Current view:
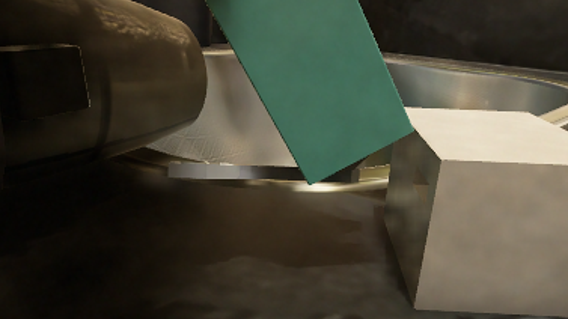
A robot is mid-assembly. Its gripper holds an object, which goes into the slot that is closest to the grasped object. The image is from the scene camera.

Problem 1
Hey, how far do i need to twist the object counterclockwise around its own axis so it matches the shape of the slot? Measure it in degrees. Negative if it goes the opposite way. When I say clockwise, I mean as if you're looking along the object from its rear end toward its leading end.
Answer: -19

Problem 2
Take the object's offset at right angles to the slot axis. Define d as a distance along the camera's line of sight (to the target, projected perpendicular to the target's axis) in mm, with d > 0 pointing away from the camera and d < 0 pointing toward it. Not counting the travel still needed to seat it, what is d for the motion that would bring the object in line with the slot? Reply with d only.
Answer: -5.7

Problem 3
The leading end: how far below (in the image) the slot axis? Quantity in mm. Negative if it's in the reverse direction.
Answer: -1.2

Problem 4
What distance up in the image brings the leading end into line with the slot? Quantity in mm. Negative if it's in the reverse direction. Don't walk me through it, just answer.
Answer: -1.2

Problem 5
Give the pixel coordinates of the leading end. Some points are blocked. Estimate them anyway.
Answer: [358, 175]

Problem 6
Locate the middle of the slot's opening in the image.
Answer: [420, 183]

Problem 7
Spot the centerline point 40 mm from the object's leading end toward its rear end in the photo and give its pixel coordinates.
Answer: [187, 169]

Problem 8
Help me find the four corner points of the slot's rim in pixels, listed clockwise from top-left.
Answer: [416, 164], [428, 183], [425, 205], [413, 184]

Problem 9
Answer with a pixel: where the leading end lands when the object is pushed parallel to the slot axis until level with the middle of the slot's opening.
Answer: [413, 178]

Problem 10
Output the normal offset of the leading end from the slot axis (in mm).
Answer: 5.8 mm
